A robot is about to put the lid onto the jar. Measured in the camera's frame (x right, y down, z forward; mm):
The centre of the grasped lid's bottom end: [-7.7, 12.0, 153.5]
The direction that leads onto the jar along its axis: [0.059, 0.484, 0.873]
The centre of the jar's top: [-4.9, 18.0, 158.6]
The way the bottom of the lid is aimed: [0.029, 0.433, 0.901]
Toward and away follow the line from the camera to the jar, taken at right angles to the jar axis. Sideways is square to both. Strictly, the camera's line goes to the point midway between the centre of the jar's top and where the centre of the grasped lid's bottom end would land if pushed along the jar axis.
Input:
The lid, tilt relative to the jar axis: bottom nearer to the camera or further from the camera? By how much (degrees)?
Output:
Further, 4°
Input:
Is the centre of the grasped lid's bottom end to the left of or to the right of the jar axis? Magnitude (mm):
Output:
Left, 2 mm
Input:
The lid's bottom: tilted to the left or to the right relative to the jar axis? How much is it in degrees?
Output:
Left, 1°
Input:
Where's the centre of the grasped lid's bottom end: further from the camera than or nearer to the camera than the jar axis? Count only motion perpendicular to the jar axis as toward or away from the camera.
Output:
Further
